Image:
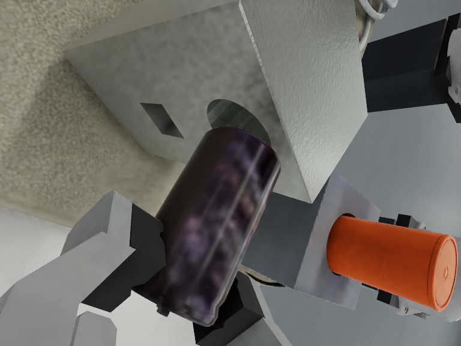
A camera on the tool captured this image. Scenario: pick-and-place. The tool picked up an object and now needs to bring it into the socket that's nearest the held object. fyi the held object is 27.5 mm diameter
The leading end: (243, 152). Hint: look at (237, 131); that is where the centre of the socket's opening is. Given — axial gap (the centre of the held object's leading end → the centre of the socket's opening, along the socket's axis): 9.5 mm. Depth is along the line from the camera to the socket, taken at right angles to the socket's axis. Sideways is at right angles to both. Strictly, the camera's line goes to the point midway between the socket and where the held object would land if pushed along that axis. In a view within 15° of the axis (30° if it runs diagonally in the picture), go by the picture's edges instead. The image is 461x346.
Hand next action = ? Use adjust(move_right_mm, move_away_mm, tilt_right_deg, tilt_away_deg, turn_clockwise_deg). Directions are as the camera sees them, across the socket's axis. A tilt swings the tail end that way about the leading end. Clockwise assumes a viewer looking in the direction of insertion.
adjust(-6.1, 8.6, -11, 1, 0)
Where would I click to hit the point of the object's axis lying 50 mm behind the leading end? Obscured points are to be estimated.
(165, 303)
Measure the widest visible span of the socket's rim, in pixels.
79 px
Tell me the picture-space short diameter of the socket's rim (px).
41 px
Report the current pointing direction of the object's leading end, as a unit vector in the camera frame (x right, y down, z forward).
[0.42, -0.82, 0.39]
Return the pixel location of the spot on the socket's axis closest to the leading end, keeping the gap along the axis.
(222, 149)
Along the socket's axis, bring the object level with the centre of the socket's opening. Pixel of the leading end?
(258, 133)
